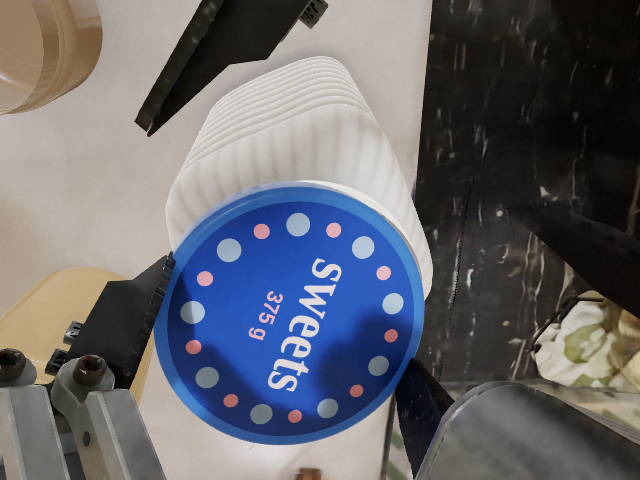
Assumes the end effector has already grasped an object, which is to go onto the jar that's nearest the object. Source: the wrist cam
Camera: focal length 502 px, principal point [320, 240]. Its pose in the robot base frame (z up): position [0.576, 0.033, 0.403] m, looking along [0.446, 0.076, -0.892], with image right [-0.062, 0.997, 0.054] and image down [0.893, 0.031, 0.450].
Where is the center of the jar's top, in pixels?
[308, 301]
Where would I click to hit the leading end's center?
[290, 310]
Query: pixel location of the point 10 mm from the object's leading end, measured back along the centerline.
[295, 321]
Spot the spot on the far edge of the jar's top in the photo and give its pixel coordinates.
[310, 390]
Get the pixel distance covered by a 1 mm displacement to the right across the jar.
2.7
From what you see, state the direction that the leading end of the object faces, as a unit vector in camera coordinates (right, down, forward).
[-0.19, -0.22, 0.96]
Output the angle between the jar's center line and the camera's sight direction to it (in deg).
34 degrees
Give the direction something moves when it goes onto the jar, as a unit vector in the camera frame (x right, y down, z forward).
[-0.05, -0.45, 0.89]
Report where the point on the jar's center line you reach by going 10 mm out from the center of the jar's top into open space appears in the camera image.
[309, 317]
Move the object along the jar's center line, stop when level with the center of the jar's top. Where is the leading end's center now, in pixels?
[290, 289]
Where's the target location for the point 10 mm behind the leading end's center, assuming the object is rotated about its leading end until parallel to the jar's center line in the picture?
[291, 328]
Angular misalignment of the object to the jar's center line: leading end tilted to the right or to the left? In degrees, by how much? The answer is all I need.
Left, 8 degrees
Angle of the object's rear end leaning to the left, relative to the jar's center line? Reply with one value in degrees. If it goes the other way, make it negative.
-8
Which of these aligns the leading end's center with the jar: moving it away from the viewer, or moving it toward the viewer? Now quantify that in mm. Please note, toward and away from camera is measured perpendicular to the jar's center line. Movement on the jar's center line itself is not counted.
Away, 5 mm
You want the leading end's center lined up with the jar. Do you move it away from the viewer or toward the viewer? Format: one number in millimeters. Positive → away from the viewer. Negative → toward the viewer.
+5
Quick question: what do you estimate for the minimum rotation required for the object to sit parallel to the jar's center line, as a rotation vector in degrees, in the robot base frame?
[7, 14, 0]
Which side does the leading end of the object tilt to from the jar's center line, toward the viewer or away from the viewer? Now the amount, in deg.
Away, 14 degrees
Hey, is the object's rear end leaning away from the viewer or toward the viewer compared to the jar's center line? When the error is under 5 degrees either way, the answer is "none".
Toward
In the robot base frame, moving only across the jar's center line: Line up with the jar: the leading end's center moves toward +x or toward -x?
+x
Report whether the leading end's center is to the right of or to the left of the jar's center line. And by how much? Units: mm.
Left, 6 mm
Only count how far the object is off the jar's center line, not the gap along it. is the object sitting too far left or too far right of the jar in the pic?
too far left
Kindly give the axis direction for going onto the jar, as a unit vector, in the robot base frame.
[0.00, 0.00, -1.00]
